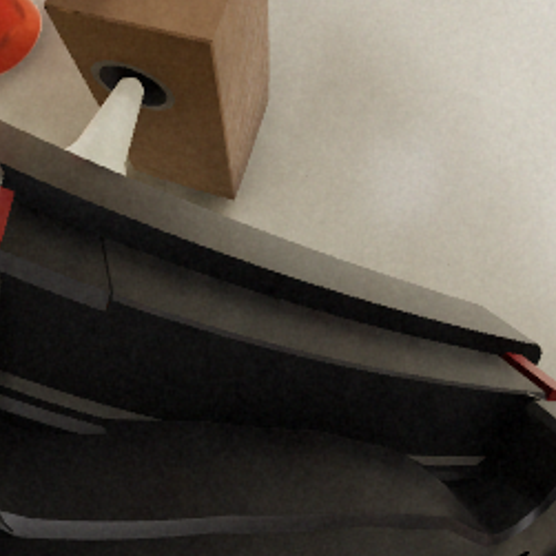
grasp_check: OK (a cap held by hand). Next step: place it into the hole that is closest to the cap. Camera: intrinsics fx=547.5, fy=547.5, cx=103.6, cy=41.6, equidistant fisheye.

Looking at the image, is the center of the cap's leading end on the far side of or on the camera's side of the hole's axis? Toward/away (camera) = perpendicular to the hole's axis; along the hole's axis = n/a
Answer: Camera's side
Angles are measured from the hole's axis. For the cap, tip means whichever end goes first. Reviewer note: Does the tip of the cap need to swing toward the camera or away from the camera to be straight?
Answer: The tip needs to swing 11° toward the camera.
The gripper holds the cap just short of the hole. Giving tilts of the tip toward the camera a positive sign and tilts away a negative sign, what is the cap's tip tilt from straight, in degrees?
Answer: -11°
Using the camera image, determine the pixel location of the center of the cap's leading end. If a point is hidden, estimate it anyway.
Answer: (134, 81)
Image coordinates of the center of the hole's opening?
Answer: (132, 86)
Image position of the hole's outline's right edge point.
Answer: (166, 101)
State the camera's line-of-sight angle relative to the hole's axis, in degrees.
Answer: 67°
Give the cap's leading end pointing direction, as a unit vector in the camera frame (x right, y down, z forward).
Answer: [0.38, -0.70, 0.60]
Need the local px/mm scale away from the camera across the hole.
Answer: 1.5
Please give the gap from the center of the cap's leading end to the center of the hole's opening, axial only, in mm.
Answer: 0.7 mm
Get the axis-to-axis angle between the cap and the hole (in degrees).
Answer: 11°
